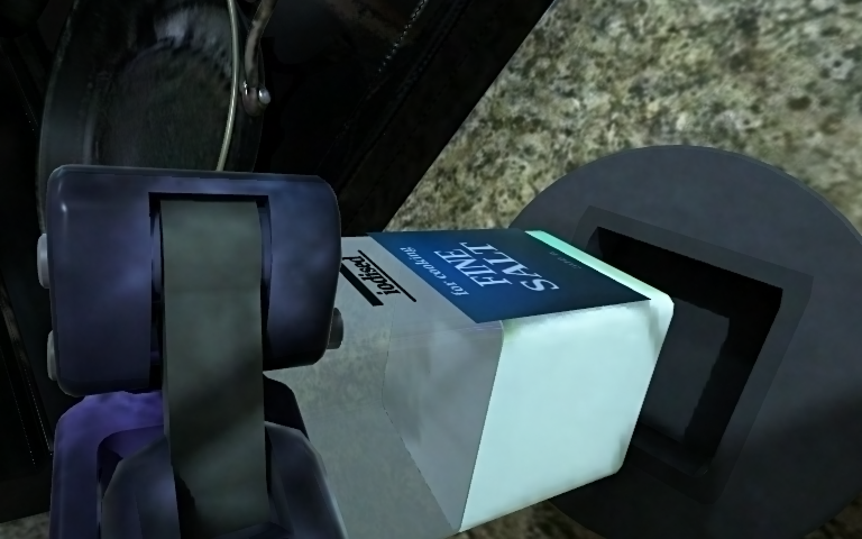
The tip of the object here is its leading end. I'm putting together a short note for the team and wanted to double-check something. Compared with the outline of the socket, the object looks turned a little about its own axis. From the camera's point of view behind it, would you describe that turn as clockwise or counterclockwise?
Clockwise

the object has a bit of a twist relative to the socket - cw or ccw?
cw

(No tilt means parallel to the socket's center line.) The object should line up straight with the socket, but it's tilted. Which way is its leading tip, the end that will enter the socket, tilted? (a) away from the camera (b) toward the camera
b

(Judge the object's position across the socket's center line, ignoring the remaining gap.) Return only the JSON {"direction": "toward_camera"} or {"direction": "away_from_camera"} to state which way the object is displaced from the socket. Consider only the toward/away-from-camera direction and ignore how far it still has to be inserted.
{"direction": "away_from_camera"}

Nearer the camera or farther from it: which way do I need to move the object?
Nearer the camera.

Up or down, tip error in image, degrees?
Up 2°

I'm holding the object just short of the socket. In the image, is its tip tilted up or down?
Up

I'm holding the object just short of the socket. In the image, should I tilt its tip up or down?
Down

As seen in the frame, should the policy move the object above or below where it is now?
Below
